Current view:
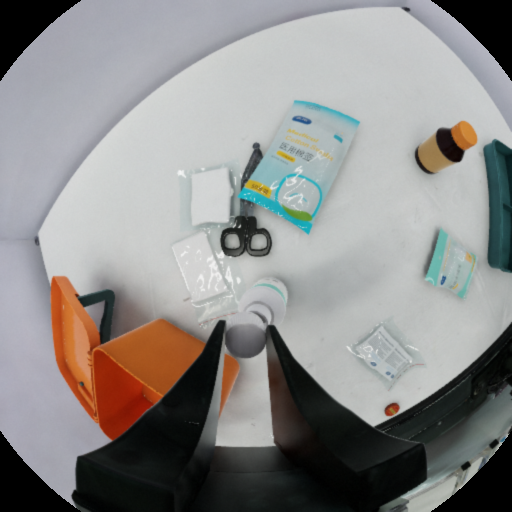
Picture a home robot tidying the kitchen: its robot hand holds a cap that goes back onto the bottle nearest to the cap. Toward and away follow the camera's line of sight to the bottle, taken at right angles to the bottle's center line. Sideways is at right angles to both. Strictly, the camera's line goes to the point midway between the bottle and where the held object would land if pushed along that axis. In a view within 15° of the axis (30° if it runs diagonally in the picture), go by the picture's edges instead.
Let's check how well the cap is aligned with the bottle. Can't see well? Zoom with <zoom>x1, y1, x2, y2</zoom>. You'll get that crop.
<zoom>190, 270, 290, 370</zoom>
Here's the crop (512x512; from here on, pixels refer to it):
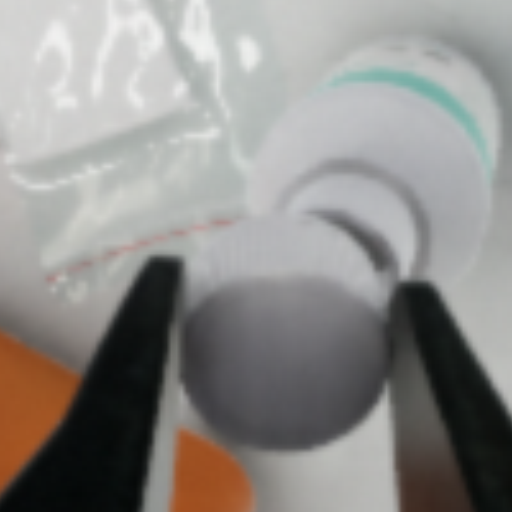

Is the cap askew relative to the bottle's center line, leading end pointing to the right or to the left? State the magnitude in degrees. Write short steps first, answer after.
Leading end at [281, 303]
20 mm back along its center line: [284, 366]
If it were straight, that would be at [244, 363]
The difference has a component of 36.1 px to the right
At about 7.96 px/mm, that's 36.1 / 7.96 = 4.5 mm
Its tail end leans asin(4.5 / 20) = 13° that way, so its leading end points to the left
Final answer: left, 13 deg
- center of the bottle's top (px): [328, 277]
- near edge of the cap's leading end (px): [325, 220]
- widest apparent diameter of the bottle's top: 147 px
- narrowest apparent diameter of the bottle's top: 131 px
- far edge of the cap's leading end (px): [240, 380]
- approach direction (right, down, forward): [0.18, -0.07, 0.98]
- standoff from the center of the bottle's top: 14.9 mm
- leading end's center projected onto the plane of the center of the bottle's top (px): [304, 266]
